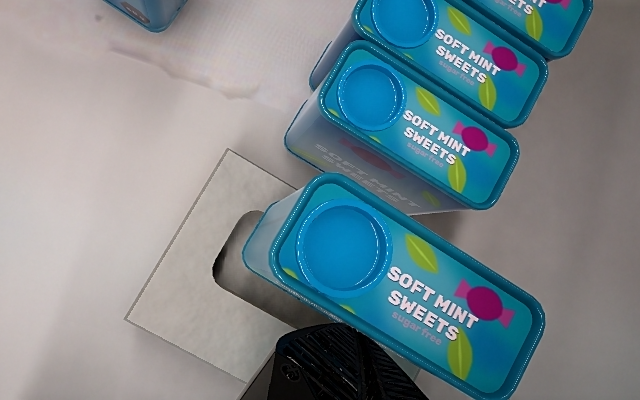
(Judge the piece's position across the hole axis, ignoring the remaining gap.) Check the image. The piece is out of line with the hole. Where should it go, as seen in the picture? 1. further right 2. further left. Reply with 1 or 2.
2

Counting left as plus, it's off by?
-9.4 mm

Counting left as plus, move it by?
9.4 mm

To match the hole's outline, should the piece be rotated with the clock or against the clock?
against

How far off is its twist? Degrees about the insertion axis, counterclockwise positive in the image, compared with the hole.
-2

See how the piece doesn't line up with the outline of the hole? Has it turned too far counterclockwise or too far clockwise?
clockwise

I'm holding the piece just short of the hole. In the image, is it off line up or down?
up

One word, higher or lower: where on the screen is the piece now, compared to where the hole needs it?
higher

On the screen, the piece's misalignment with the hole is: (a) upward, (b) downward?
(a) upward
